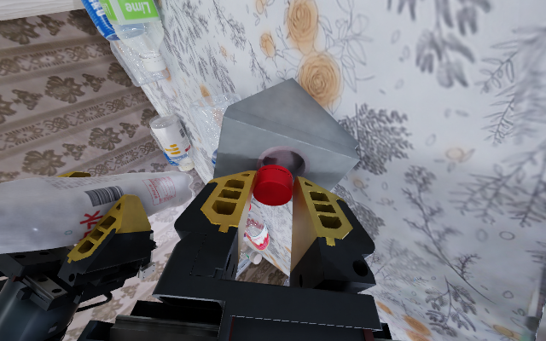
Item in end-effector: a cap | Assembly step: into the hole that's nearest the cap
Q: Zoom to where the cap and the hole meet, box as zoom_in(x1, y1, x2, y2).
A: zoom_in(210, 110, 320, 220)
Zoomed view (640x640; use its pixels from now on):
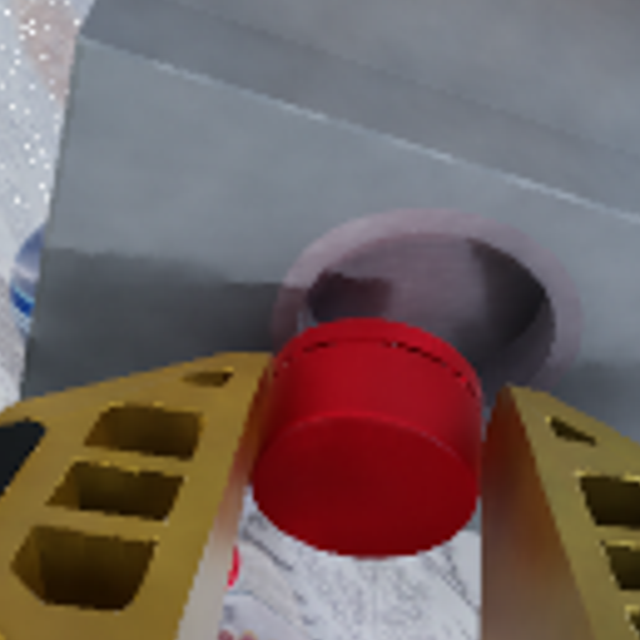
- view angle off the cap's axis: 47°
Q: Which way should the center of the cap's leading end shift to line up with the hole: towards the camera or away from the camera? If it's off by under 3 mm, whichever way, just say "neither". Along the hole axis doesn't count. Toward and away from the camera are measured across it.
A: towards
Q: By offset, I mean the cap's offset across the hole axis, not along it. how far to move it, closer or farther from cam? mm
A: closer, 6 mm
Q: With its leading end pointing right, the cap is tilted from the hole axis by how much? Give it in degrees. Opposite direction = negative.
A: 3
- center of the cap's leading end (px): (373, 397)
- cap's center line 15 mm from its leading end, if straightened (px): (368, 485)
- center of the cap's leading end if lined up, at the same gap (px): (424, 365)
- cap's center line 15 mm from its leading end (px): (362, 484)
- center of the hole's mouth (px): (424, 334)
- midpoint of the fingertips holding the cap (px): (378, 396)
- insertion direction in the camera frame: [0.04, -0.71, 0.70]
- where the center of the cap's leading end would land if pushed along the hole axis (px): (374, 366)
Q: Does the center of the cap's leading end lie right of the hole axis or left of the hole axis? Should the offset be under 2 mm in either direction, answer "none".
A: left
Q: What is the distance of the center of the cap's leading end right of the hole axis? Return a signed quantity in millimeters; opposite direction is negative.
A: -7
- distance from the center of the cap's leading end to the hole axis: 9 mm
